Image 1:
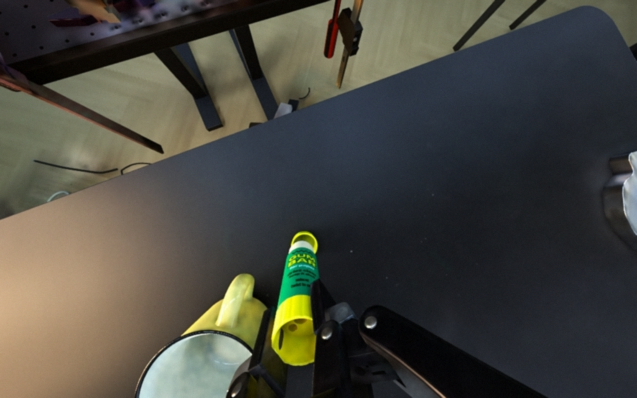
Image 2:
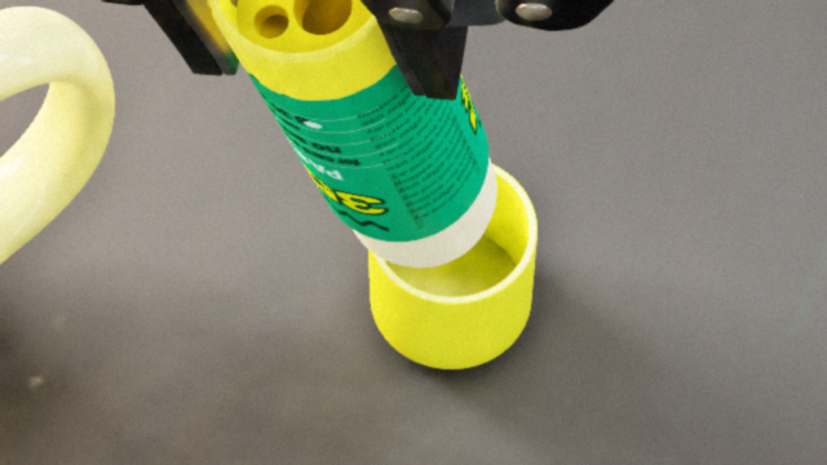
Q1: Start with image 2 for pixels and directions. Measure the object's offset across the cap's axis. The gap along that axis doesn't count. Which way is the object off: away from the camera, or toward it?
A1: toward

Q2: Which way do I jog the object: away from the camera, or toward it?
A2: away

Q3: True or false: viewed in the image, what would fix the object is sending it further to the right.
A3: True

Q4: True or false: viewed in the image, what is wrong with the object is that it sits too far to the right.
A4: False

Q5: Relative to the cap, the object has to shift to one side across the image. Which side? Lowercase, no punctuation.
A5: right

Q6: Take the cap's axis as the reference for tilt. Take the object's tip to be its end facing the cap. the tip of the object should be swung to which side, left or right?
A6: left

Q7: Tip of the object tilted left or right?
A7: Right

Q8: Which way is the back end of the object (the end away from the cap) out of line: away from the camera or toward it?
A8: Toward it
